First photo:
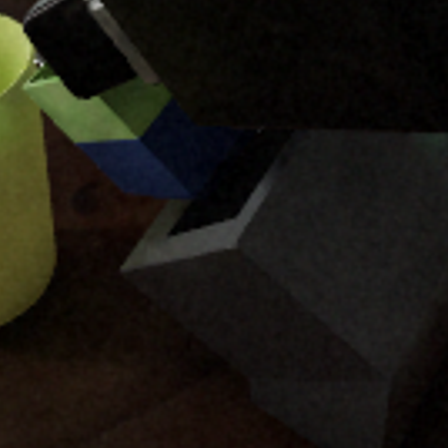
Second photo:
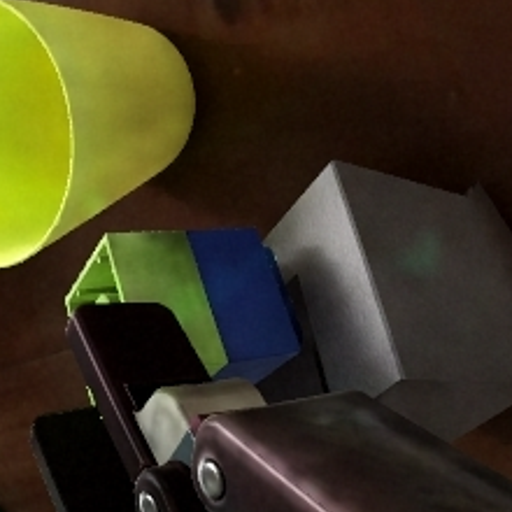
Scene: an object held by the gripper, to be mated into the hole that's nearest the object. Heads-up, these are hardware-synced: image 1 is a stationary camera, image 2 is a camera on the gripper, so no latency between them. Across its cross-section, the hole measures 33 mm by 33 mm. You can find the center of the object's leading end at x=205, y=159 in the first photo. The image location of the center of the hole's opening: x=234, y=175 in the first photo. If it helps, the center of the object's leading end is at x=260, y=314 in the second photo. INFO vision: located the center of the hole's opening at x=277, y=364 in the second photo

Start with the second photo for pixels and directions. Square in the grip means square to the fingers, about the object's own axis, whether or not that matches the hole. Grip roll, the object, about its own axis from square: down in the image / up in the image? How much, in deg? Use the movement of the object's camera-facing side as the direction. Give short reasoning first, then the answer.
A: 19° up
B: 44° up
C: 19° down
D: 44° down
Across its leading end, its midline runs from x=244, y=267 to x=278, y=363
Square in the fingers, that would run from x=237, y=277 to x=286, y=353
So it's rolled about 19° down in the image
Answer: C
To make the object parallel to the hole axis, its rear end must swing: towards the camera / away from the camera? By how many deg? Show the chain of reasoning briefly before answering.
If it were straight, the object would be seen about 59° from end-on
It's seen about 55° from end-on
Its rear end leans 59 - 55 = 4° towards the camera, so its leading end points away from the camera
Answer: 4° away
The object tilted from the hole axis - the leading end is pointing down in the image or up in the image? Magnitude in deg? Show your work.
Leading end at x=260, y=314
20 mm back along its center line: x=190, y=322
If it were straight, that would be at x=188, y=306
The difference has a component of 16.2 px down in the image
At about 4.29 px/mm, that's 16.2 / 4.29 = 3.8 mm
Its rear end leans asin(3.8 / 20) = 11° that way, so its leading end points up in the image
Answer: 11° up
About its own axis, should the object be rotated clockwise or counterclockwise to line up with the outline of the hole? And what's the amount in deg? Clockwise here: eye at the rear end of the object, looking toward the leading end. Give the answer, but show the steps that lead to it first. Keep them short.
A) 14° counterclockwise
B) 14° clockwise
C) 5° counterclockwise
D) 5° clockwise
Across its leading end, its midline runs from x=244, y=267 to x=278, y=363
Matched to the hole, that would run from x=242, y=269 to x=280, y=361
So it's rolled about 5° clockwise
Answer: C
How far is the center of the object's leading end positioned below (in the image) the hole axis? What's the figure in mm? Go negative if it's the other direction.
-11.9
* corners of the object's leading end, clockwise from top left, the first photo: x=204, y=122, x=267, y=117, x=207, y=202, x=147, y=198
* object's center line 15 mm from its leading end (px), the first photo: x=167, y=117
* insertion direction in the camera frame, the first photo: [0.67, 0.66, 0.34]
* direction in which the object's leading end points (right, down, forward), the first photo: [0.55, 0.66, 0.51]
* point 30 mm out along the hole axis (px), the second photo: x=166, y=356
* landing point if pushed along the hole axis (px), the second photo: x=276, y=316
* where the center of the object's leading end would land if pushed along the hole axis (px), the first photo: x=219, y=171
